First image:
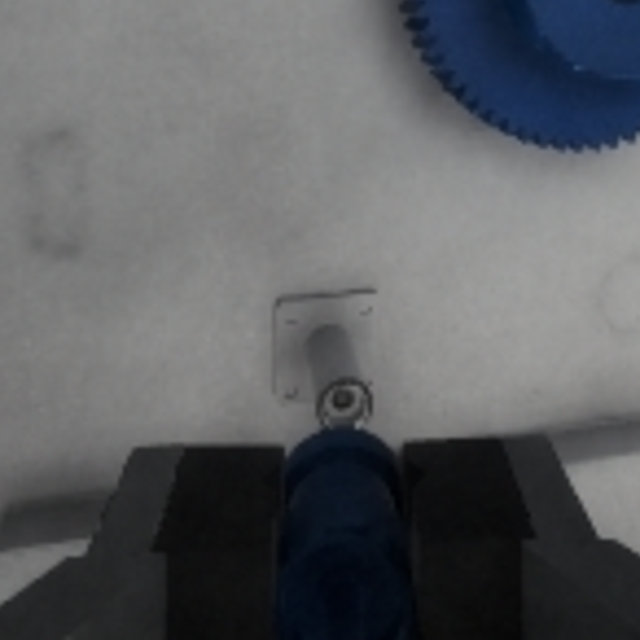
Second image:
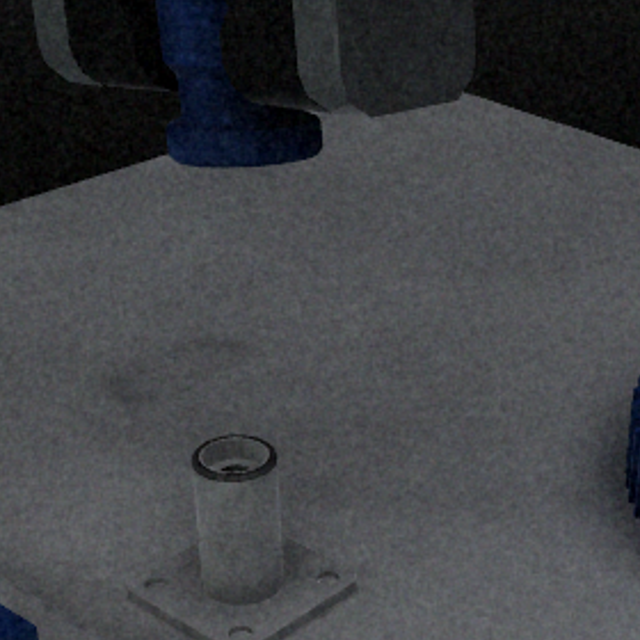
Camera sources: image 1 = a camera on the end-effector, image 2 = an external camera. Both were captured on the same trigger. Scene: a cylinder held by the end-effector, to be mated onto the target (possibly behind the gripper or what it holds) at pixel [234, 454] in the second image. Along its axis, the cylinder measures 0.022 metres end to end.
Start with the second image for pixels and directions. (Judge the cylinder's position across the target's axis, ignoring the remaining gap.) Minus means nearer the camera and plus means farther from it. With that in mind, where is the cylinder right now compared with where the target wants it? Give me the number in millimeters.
+10.4 mm
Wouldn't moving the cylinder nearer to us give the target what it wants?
Yes
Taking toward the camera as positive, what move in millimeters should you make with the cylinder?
10.4 mm
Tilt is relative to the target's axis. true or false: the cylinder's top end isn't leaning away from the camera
false
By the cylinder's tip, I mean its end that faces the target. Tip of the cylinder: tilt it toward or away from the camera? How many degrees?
Away, 11°
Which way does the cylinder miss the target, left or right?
right
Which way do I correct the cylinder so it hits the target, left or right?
left
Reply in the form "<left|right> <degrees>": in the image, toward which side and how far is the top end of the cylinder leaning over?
left 3
